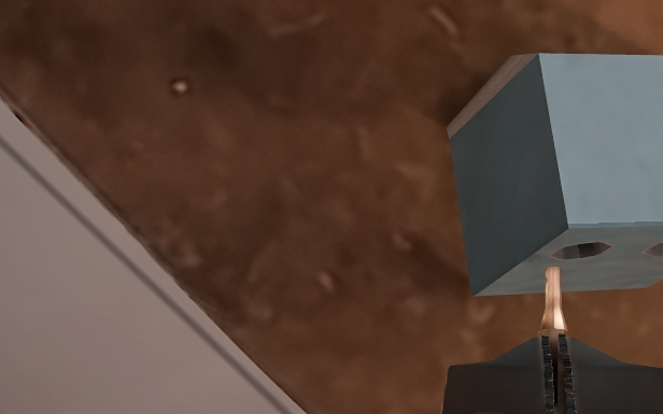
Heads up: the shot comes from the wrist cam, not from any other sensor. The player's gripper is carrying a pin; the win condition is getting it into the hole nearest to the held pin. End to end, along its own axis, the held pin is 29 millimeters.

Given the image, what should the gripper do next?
Swing the pin's tail end 9° right, pivoting on its leading end. Shift the pin 5 mm right and 3 mm away from the camera. Then slide it straight in.
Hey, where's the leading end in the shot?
(553, 268)
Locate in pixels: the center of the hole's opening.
(581, 251)
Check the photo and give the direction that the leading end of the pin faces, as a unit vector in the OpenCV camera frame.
[0.02, -0.91, 0.41]
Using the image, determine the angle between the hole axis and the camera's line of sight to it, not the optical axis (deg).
76°
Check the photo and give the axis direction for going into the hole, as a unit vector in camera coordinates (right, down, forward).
[-0.14, -0.90, 0.40]
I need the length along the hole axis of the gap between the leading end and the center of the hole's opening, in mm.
3 mm
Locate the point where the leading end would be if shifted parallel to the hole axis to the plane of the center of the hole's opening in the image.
(550, 251)
